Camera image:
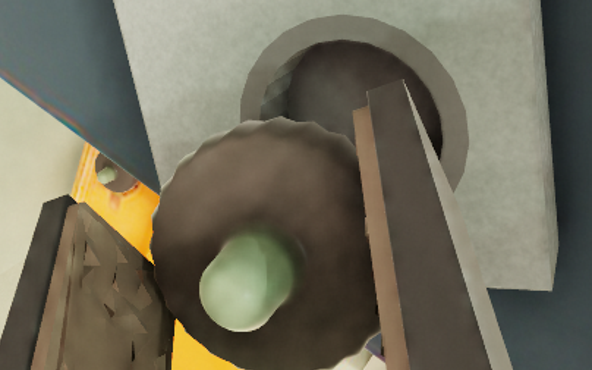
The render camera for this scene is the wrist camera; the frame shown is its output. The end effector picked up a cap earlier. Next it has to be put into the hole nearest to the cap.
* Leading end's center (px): [283, 238]
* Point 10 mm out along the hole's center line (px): [327, 151]
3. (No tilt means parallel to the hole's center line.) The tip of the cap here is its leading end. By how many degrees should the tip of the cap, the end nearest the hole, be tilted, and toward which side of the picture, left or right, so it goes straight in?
8° to the right
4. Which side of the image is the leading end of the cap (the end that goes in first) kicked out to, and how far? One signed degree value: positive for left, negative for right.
8°
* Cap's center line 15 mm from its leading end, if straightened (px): [236, 289]
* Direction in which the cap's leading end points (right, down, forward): [0.31, -0.20, 0.93]
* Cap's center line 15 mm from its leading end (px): [253, 273]
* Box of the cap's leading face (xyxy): [170, 115, 410, 352]
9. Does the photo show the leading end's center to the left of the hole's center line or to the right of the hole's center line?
Right
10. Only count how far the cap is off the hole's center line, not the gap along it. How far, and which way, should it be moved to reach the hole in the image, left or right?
4 mm left
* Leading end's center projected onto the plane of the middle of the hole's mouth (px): [362, 150]
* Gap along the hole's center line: 39 mm
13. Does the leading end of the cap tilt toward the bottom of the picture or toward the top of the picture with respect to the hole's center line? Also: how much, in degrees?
11° down
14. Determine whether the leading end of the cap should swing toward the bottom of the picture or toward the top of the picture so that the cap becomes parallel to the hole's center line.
Up
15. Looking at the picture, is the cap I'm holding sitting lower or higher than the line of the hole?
lower
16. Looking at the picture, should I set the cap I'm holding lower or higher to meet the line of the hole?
higher
